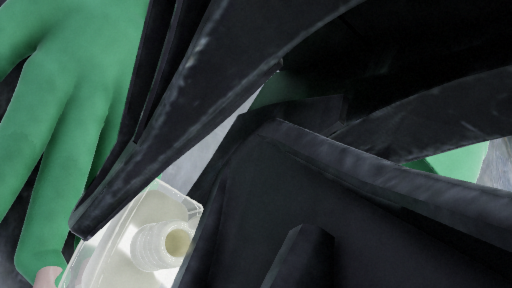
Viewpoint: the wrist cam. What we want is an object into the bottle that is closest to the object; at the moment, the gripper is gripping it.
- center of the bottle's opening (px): [178, 242]
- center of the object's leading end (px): [191, 222]
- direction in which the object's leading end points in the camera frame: [-0.52, 0.14, 0.84]
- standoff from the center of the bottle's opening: 8.2 mm
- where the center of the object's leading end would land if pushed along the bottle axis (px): [174, 227]
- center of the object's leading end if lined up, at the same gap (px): [196, 238]

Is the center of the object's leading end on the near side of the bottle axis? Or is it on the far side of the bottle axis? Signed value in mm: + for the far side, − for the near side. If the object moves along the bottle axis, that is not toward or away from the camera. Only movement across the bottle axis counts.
-0.2

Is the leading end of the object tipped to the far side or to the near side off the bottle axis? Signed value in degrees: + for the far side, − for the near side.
7.1

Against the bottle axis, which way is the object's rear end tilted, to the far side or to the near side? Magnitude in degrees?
7.1 deg to the near side

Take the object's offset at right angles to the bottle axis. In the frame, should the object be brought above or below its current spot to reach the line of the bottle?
Below

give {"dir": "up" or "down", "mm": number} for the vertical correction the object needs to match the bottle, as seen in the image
{"dir": "down", "mm": 3.7}
